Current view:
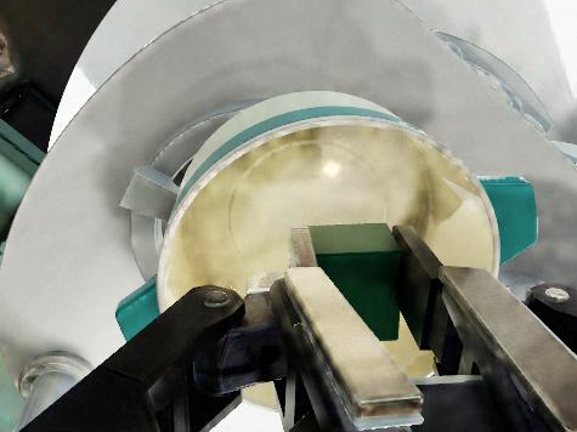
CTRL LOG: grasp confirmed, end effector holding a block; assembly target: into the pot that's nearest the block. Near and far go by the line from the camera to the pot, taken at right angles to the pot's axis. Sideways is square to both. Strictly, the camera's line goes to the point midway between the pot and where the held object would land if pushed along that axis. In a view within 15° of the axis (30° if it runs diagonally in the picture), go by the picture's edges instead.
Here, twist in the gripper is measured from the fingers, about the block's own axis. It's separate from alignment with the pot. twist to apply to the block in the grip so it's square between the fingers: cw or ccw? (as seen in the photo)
cw

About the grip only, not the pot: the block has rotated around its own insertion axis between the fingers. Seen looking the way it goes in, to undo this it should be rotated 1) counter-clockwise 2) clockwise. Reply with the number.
2

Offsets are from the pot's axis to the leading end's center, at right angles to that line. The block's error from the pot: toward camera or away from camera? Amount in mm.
Toward camera, 8.9 mm.

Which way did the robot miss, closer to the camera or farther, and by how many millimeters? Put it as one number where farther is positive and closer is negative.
-8.9 mm

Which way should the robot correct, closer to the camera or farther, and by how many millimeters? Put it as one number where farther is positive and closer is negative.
+8.9 mm

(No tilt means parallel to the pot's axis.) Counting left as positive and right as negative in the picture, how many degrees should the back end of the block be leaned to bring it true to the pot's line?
-2.1°

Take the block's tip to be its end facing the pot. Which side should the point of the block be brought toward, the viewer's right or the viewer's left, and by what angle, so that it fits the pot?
The viewer's left, 2.1°

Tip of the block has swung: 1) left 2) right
2

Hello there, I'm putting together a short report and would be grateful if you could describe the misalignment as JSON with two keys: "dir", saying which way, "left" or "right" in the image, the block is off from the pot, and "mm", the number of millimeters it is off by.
{"dir": "right", "mm": 5.7}

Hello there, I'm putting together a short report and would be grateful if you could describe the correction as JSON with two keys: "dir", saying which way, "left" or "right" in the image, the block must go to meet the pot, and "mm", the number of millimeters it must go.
{"dir": "left", "mm": 5.7}

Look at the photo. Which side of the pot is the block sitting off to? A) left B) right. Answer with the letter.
B

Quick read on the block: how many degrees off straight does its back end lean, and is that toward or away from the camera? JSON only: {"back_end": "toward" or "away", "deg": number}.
{"back_end": "toward", "deg": 4.3}

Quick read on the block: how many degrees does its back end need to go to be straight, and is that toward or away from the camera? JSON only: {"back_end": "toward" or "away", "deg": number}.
{"back_end": "away", "deg": 4.3}
